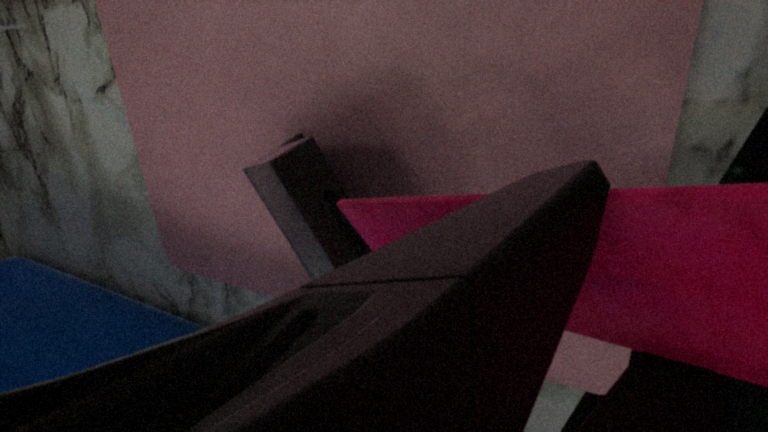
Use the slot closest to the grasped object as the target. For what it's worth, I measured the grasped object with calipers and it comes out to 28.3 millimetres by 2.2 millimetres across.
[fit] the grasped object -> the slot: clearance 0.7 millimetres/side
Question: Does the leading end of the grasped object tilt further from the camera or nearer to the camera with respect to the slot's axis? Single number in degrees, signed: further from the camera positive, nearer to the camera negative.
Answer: 0
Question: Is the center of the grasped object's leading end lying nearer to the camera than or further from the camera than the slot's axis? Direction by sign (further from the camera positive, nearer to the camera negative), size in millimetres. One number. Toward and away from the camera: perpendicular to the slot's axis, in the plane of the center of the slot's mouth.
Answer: -3.0
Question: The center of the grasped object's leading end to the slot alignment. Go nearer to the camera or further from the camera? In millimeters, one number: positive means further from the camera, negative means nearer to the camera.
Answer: 3.0
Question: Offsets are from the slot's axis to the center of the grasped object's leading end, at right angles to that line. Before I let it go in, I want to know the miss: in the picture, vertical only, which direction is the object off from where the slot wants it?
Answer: Down
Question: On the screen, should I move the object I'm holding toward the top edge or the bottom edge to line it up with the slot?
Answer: top
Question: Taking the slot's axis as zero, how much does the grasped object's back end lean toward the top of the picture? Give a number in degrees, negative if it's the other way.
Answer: 1
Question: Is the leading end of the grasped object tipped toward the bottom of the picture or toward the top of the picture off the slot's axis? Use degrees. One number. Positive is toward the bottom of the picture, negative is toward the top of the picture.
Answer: 1
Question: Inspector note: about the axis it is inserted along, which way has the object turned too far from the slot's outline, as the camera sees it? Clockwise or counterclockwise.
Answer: counterclockwise
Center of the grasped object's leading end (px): [370, 242]
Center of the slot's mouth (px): [350, 232]
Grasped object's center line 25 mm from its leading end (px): [411, 248]
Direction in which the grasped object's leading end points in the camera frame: [-0.39, -0.01, 0.92]
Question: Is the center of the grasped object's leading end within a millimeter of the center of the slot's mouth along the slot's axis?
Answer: No
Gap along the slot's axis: 24.4 mm
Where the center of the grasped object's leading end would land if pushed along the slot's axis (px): [340, 237]
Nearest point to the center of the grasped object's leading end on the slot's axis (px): [381, 237]
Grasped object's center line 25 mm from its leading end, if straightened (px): [410, 249]
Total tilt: 1°
